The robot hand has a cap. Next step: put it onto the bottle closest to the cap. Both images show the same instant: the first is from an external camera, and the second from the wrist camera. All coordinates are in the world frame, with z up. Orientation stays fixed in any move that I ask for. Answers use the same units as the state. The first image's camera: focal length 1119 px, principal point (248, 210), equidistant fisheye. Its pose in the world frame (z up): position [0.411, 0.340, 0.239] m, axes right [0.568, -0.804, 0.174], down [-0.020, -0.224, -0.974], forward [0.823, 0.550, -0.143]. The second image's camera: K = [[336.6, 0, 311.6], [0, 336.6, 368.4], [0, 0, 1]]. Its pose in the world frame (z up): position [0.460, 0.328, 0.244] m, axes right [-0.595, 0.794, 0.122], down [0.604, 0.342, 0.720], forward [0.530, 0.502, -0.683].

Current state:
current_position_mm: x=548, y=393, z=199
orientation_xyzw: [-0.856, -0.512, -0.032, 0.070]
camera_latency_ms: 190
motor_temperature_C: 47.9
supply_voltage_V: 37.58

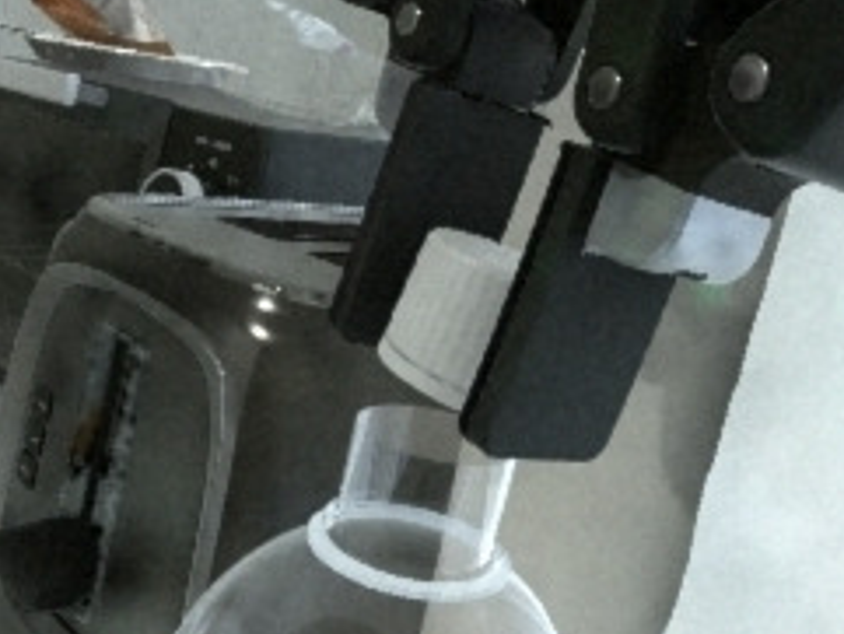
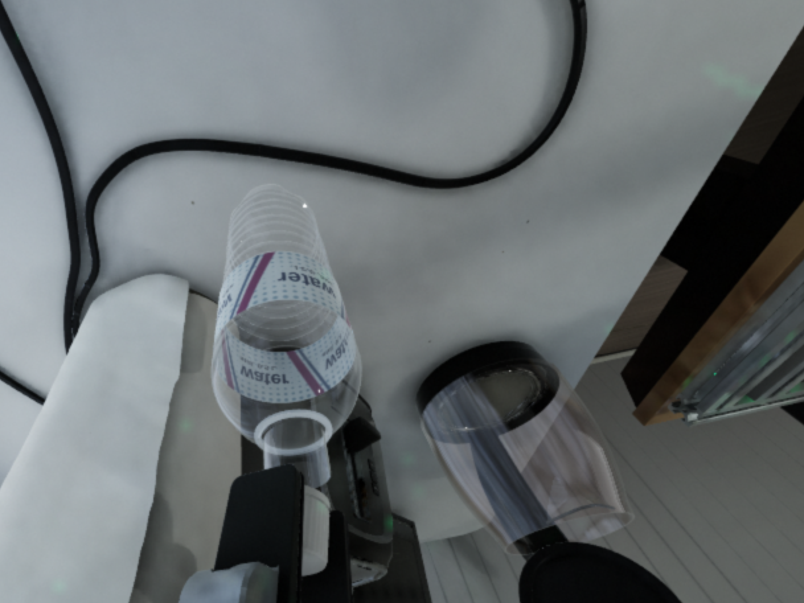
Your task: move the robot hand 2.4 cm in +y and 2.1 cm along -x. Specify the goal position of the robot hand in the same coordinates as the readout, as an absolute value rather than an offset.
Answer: x=527, y=417, z=199
